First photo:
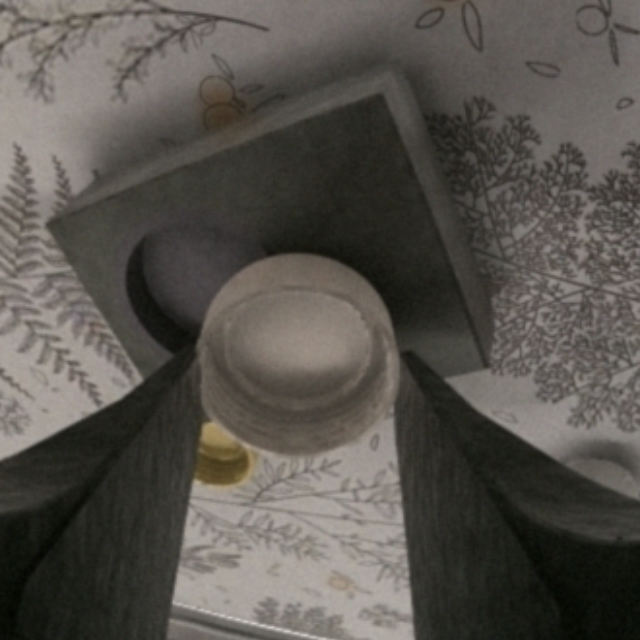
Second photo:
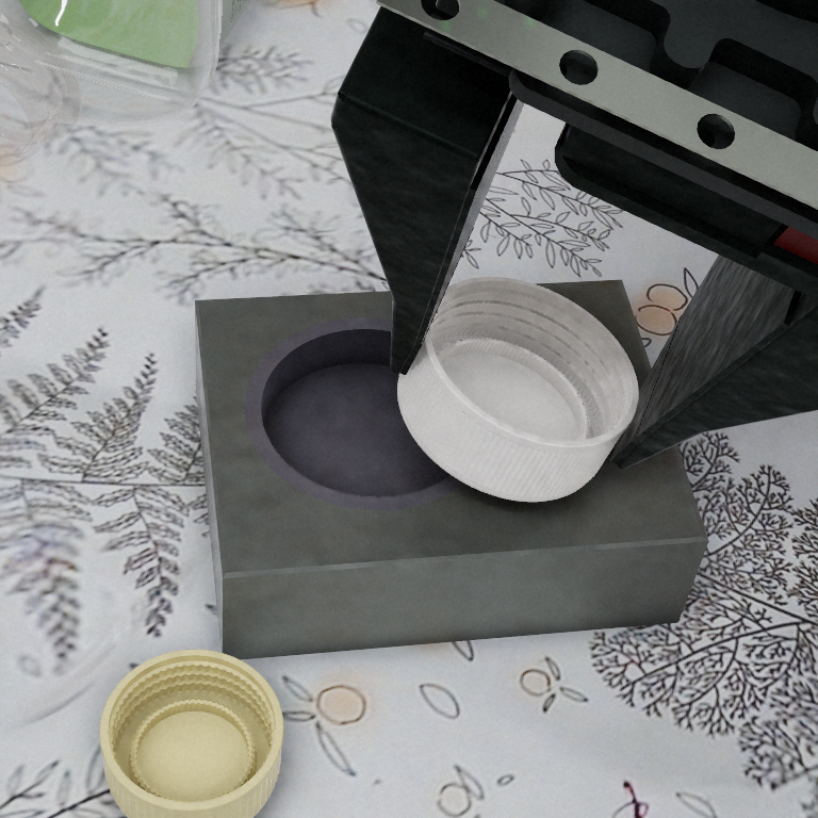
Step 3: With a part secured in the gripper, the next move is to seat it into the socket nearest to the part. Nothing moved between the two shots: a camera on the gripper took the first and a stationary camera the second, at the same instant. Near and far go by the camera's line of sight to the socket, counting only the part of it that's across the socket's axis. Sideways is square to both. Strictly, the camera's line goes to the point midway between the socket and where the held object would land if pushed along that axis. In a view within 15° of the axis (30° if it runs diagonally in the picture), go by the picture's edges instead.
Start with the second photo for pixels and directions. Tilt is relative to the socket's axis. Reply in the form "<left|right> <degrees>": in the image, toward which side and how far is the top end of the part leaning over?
right 13.9
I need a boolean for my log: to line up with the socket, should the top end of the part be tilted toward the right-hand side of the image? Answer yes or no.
no
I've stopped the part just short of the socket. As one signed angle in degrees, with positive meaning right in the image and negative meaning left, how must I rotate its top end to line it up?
-13.9°
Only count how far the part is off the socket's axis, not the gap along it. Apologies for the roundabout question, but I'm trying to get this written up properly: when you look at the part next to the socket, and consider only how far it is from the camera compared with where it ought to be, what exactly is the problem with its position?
It's too close to the camera
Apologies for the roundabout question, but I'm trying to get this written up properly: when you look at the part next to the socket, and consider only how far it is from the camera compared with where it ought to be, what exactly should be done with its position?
Move it farther from the camera
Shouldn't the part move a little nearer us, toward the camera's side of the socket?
No
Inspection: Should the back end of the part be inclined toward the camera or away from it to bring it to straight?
The back end should be inclined 5.5° toward the camera.
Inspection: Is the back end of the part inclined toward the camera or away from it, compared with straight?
The back end is inclined 5.5° away from the camera.
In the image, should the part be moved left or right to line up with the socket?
Left
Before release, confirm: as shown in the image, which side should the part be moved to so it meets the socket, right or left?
Left
